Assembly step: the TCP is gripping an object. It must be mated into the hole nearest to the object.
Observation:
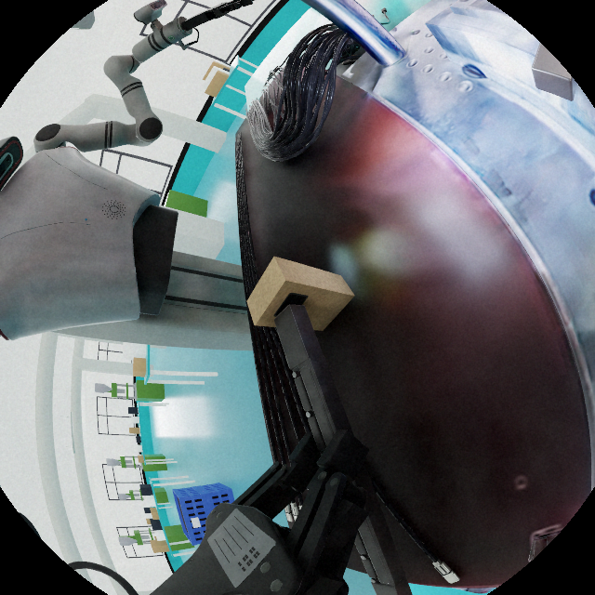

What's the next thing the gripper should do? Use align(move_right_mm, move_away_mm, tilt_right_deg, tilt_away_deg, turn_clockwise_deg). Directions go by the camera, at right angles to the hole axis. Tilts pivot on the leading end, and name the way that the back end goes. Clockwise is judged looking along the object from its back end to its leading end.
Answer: align(2.6, 0.1, 5, -11, 2)

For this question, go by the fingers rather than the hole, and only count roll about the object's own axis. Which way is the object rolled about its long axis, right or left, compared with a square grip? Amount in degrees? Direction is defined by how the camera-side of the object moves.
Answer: 6° right
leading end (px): (288, 311)
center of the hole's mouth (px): (290, 306)
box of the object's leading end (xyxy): [272, 303, 305, 319]
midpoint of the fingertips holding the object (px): (335, 440)
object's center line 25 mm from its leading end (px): (302, 350)
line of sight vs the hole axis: 54°
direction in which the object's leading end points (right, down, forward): [-0.31, -0.84, 0.45]
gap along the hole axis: 3 mm
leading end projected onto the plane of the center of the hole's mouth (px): (286, 307)
